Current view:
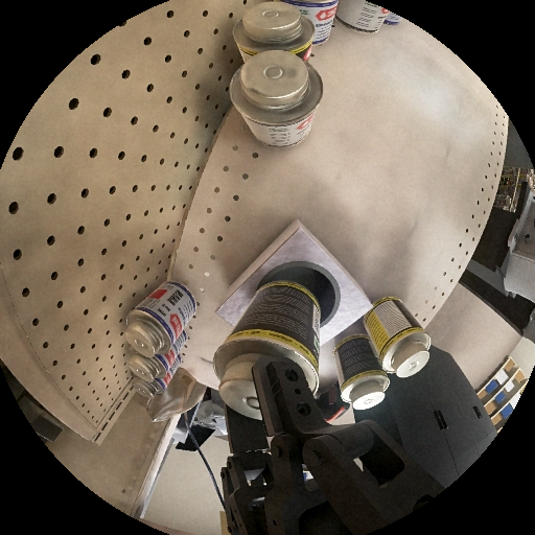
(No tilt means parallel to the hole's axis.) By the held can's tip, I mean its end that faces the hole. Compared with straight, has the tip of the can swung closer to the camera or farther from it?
farther

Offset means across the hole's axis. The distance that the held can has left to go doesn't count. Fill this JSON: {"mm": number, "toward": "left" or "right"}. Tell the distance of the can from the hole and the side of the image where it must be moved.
{"mm": 12.7, "toward": "right"}

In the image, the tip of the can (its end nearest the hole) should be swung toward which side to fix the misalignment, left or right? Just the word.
left

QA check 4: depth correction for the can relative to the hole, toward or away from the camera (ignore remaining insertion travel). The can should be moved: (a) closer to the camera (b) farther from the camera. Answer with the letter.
a
